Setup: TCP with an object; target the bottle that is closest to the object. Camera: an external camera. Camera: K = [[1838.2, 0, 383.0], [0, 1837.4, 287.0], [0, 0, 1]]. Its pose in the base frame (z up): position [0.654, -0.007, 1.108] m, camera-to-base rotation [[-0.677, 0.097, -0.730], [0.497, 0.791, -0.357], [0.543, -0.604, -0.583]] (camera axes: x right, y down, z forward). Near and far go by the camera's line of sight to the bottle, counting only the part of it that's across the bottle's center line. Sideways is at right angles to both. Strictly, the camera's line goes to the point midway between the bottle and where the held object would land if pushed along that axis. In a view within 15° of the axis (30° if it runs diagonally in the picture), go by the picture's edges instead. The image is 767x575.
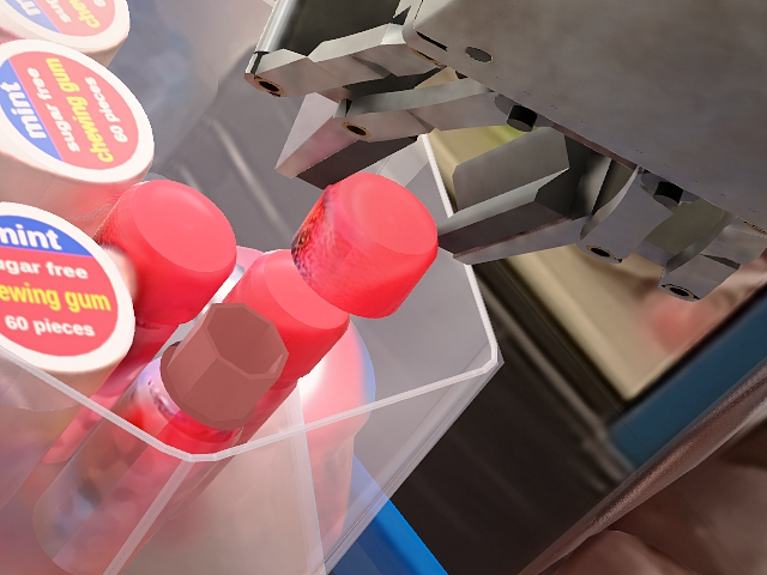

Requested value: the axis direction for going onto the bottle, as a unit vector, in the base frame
[0.00, 0.00, -1.00]
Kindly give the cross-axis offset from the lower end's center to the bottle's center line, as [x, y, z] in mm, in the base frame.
[6.2, -4.9, 0.0]
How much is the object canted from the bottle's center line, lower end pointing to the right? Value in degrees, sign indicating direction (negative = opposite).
+4
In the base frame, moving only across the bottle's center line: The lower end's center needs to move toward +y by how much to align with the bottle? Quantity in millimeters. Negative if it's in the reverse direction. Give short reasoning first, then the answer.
Move to the right ≈ -7.3 mm, along [-0.47, 0.88, 0.00]
Move further from the camera ≈ -3.2 mm, along [-0.88, -0.47, 0.00]
y: -7.3 × 0.88 + -3.2 × -0.47 = -4.9 mm
Final answer: -4.9
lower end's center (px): (346, 271)
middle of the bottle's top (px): (245, 340)
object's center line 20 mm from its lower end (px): (389, 210)
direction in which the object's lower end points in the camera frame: [-0.49, 0.66, 0.57]
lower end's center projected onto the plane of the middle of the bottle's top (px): (274, 353)
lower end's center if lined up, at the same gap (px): (316, 256)
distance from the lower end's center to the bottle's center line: 8.0 mm
